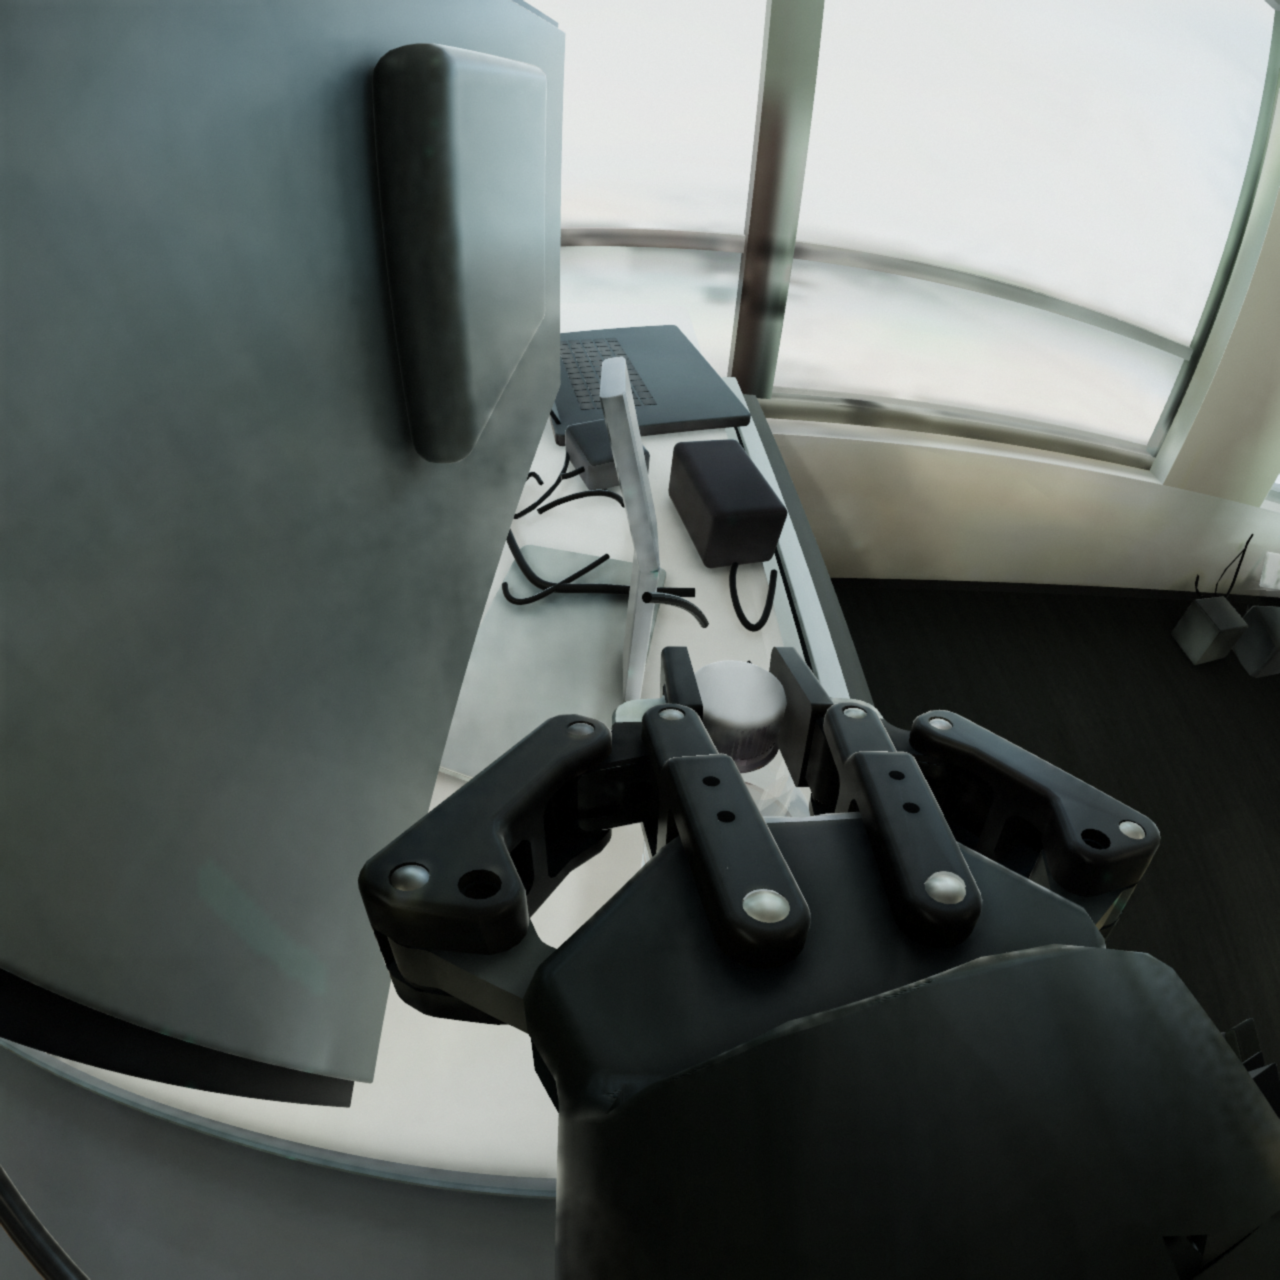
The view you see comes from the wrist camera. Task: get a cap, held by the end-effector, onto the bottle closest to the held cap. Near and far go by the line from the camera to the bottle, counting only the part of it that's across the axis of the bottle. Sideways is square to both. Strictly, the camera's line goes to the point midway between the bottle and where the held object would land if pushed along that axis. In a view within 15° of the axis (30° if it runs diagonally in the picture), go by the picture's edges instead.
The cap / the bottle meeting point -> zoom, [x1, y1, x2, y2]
[580, 630, 860, 910]
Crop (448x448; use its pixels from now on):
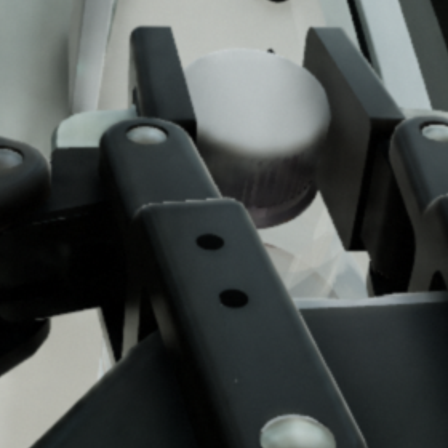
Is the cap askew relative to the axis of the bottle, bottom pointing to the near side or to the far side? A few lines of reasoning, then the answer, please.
If it were straight, the cap would be seen about 36° from end-on
It's seen about 46° from end-on
Its top leans 46 - 36 = 10° to the far side, so its bottom points to the near side
=> Near side
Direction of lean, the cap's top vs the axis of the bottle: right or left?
Left
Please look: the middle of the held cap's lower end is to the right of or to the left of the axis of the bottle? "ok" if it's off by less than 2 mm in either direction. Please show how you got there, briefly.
Bottom at (238, 170), bottle at (281, 209)
Gap along the axis ≈ 18.5 mm
Pushed straight on, it lands at (222, 227)
Its miss has a component of 50.8 px left
Scale that way ≈ 5.43 px/mm
Offset = 50.8 / 5.43 = 9.4 mm
=> Left
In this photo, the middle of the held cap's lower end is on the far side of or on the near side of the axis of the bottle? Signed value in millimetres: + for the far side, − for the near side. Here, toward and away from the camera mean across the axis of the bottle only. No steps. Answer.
-7.6
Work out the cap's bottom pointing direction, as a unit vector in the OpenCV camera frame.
[-0.04, 0.80, 0.60]
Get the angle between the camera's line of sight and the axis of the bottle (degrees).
34
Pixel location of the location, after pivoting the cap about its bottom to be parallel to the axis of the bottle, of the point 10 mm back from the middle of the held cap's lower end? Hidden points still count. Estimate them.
(248, 134)
